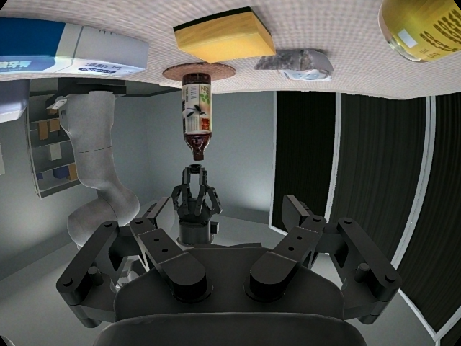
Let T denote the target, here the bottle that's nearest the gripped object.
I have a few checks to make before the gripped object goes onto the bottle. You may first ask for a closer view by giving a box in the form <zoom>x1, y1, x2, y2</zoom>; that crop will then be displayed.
<zoom>150, 130, 250, 230</zoom>
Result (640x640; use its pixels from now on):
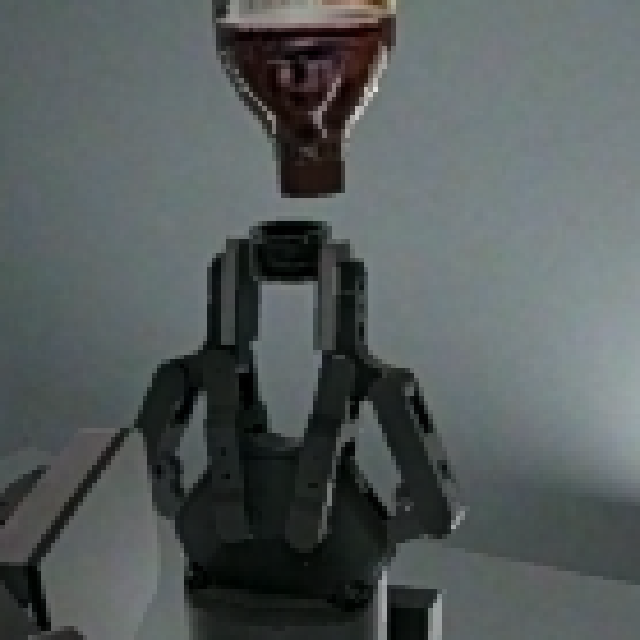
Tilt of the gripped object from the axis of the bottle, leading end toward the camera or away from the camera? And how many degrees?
Away, 1°
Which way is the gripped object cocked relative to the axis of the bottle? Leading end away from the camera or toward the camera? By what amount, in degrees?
Away, 1°
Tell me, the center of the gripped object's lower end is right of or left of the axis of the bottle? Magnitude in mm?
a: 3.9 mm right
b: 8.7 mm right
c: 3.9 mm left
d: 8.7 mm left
d
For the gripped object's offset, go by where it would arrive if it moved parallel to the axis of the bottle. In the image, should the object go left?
No
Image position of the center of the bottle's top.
[311, 191]
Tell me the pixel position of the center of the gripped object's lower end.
[289, 228]
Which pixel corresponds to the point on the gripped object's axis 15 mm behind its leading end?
[290, 268]
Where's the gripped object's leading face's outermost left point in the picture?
[247, 229]
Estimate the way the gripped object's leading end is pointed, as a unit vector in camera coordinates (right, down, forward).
[0.00, -0.97, -0.25]
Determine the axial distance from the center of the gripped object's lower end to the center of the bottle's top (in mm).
14.3 mm
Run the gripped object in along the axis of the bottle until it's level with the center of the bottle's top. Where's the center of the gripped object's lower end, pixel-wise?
[287, 188]
